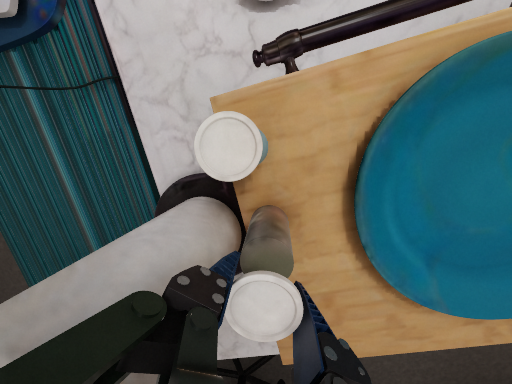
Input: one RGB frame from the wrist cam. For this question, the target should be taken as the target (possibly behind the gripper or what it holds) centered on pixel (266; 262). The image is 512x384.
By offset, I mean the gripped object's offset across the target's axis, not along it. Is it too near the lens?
No
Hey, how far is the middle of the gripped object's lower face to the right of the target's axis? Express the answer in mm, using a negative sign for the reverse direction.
0.3
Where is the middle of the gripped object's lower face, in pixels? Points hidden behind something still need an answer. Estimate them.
(263, 303)
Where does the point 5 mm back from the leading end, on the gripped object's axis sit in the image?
(262, 310)
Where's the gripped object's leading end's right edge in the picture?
(302, 308)
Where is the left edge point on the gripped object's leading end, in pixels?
(225, 298)
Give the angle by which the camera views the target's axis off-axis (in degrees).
32°
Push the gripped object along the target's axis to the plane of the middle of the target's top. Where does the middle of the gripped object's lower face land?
(266, 267)
